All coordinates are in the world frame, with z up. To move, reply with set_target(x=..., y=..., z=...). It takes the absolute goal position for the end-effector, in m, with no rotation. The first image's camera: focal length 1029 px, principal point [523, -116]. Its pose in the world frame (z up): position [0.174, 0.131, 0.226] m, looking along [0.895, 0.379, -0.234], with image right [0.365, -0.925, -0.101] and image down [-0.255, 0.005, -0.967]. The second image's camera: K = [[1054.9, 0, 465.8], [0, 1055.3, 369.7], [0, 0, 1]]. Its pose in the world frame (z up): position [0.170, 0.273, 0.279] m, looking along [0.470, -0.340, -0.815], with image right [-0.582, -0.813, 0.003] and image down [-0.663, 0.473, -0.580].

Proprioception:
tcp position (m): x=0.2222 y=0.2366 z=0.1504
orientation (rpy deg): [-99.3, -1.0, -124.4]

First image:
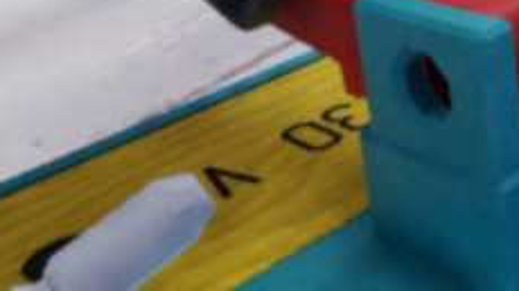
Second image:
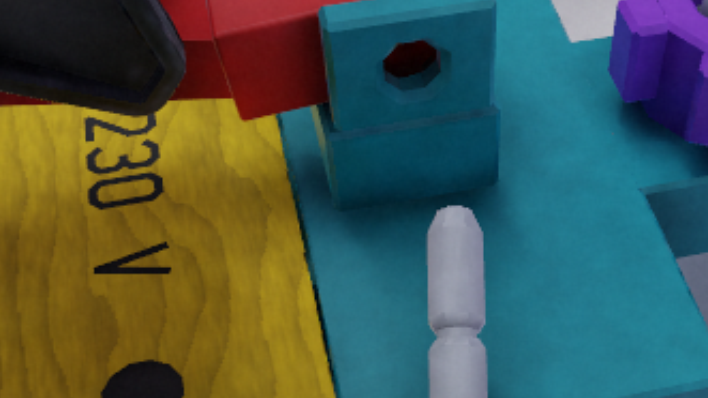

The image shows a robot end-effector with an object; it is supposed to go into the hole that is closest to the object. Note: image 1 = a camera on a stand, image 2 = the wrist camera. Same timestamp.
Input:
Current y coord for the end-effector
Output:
0.2366 m
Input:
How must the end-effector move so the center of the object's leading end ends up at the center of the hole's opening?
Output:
set_target(x=0.2525, y=0.2233, z=0.1498)
